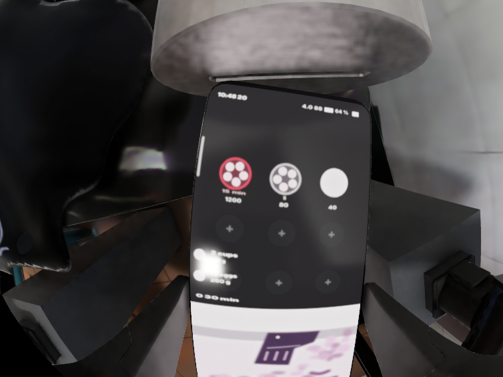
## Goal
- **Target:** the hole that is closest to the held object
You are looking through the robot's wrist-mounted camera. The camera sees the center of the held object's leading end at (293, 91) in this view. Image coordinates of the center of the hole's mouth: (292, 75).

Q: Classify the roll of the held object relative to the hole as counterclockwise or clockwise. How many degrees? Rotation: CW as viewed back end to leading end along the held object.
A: clockwise, 1°

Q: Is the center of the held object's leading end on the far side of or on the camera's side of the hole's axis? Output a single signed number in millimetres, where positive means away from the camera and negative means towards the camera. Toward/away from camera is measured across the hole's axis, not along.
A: +0.1

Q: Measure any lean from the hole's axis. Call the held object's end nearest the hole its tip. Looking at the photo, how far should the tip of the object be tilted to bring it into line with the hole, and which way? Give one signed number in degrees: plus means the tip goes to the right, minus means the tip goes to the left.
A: -9°

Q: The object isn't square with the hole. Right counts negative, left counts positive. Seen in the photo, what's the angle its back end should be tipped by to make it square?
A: -9°

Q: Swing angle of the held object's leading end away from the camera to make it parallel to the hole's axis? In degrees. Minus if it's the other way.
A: -13

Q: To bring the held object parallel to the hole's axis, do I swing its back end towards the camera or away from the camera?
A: away
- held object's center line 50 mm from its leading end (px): (283, 208)
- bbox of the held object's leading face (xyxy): [221, 76, 364, 104]
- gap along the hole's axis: 7.2 mm
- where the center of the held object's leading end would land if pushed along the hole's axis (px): (292, 75)
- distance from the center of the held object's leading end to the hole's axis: 0.1 mm
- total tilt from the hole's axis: 16°
